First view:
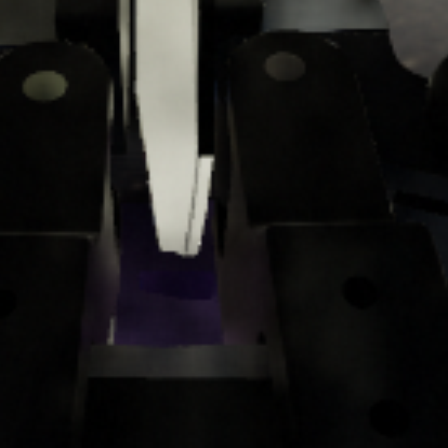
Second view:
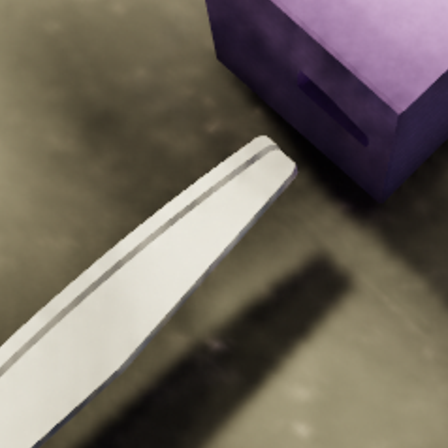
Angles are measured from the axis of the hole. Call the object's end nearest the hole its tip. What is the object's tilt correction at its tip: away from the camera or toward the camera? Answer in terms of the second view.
The tip needs 4° away from the camera.
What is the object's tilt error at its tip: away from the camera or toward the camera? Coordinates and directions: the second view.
The tip is off by 4° toward the camera.
